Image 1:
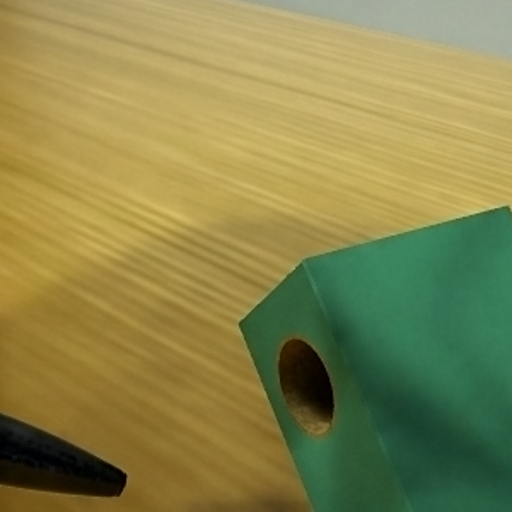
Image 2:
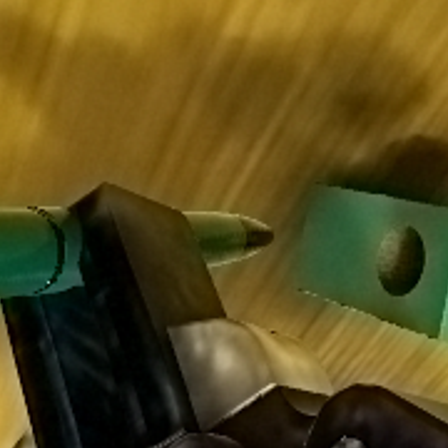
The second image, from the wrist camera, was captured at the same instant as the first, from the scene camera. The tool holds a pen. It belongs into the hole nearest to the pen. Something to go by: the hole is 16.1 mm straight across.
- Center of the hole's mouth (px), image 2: [400, 260]
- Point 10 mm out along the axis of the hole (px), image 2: [365, 254]
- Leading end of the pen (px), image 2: [267, 235]
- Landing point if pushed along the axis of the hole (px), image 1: [316, 413]
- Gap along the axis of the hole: 33.0 mm
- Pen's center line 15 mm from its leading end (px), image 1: [20, 455]
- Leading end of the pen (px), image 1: [124, 486]
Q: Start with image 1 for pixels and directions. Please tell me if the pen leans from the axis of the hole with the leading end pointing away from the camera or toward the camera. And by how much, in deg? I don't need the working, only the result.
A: Toward, 1.8°
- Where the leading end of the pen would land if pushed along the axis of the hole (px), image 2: [386, 256]
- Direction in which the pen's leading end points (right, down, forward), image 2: [0.41, 0.07, 0.91]
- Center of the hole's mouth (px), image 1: [305, 386]
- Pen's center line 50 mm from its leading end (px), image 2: [155, 242]
